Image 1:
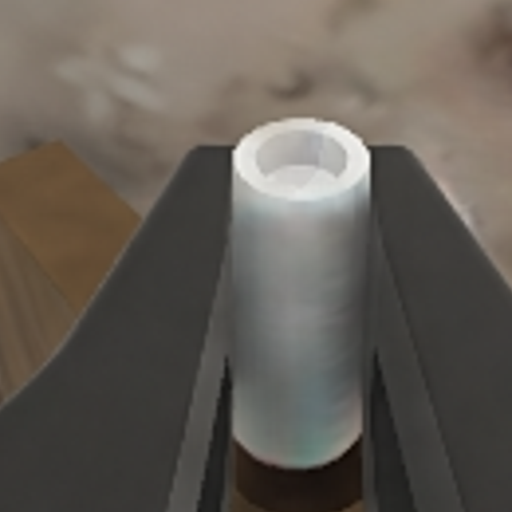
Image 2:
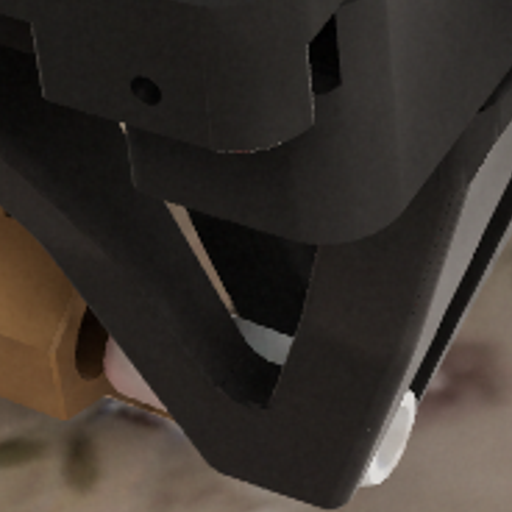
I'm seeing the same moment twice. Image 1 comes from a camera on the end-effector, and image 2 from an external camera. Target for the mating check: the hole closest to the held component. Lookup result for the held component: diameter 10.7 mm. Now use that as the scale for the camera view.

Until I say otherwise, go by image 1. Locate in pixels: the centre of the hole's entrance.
(303, 459)

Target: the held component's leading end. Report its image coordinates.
(295, 427)

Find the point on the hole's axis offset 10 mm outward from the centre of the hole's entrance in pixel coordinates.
(305, 376)

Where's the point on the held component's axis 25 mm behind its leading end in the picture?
(301, 193)

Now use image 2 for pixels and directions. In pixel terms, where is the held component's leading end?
(128, 335)

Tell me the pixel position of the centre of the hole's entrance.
(108, 319)

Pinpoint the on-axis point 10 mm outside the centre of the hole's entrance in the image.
(200, 354)

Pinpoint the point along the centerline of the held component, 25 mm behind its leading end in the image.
(361, 426)

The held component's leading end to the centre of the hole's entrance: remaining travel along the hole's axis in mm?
1.7 mm

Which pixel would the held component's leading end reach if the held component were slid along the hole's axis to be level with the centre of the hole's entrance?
(112, 329)

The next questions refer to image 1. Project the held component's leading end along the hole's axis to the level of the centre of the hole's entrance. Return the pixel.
(295, 441)

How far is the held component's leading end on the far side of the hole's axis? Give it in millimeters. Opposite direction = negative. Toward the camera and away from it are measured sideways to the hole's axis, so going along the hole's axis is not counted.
2.0

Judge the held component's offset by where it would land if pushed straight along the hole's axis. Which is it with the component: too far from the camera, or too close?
Too far from the camera, 2.0 mm.

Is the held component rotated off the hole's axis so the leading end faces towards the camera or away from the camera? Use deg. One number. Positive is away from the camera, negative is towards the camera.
0

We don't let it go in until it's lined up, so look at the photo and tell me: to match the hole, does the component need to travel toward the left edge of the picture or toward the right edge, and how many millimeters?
Toward the right edge, 0.7 mm

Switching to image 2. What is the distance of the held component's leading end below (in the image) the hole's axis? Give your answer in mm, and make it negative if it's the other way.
0.8

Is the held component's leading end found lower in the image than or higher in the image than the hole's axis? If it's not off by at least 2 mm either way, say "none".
none
